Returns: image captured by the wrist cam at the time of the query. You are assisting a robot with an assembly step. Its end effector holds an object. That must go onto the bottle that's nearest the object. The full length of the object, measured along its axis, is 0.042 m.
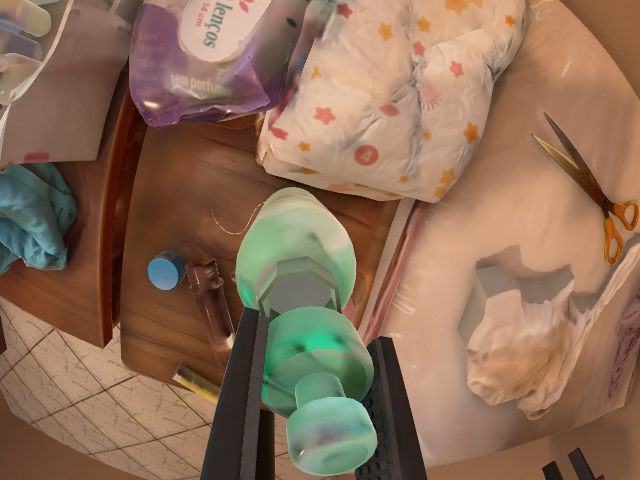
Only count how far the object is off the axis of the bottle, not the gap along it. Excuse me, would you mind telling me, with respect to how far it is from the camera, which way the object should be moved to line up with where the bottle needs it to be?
Nearer the camera
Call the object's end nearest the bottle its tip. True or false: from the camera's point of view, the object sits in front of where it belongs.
False
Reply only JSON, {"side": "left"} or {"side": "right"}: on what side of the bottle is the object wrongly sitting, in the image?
{"side": "right"}
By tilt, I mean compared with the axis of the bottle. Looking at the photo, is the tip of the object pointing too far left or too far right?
It's pointing too far left.
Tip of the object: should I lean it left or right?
Right.
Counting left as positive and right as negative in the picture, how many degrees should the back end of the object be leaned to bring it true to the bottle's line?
3.2°
